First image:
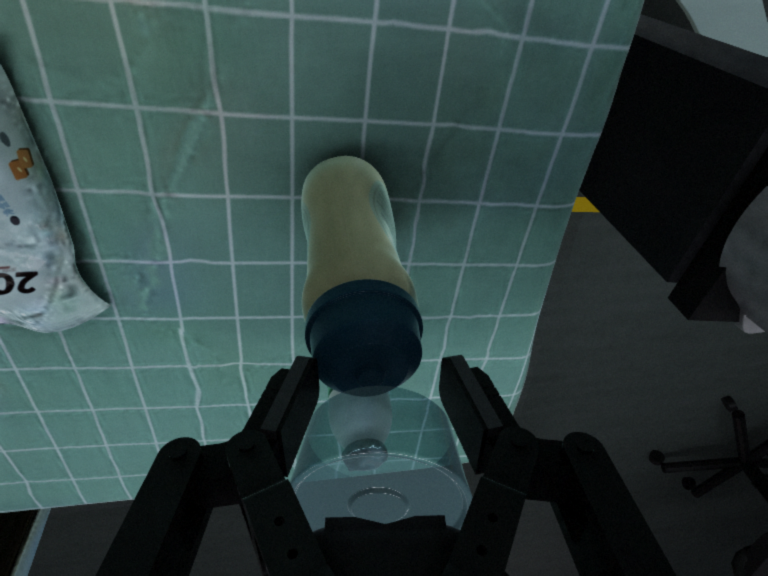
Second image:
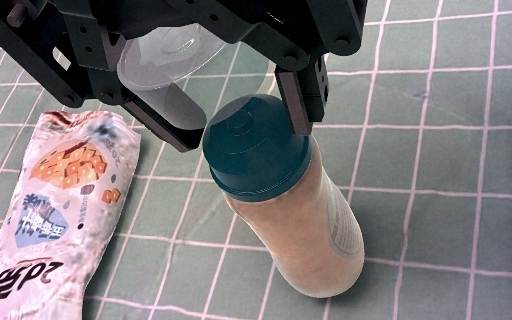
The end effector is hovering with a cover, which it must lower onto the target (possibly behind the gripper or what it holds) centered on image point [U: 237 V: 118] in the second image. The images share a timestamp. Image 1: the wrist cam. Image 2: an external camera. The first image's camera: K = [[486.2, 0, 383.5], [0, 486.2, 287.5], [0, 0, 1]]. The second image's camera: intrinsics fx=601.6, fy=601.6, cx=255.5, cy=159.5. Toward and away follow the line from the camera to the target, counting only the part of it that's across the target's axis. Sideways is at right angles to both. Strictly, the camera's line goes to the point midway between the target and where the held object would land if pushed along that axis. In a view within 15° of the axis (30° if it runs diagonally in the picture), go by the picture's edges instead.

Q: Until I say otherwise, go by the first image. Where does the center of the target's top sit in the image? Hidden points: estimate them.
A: (371, 380)

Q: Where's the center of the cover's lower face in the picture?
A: (379, 436)

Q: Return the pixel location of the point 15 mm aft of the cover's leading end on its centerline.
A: (379, 476)

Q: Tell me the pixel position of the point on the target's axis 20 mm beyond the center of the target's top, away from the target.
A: (378, 425)

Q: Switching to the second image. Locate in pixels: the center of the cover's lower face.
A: (214, 81)

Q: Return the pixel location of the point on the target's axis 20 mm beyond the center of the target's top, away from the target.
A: (219, 89)

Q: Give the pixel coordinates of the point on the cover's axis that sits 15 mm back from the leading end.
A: (194, 54)

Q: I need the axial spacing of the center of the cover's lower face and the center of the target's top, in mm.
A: 25 mm

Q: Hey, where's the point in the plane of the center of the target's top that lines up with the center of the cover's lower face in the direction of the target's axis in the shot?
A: (237, 118)

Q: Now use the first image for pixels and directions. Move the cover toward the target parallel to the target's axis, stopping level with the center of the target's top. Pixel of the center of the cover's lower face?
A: (371, 379)

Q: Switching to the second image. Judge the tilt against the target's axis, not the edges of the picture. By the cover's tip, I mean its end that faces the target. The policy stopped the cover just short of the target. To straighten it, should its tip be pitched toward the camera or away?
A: Its tip should be pitched away from the camera.

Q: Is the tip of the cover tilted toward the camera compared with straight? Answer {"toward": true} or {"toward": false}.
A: {"toward": true}

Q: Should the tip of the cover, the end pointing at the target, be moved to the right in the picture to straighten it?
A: No

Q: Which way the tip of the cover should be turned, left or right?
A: It should be turned to the left.

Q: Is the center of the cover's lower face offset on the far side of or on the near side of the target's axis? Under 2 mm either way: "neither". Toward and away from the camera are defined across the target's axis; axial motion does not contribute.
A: neither
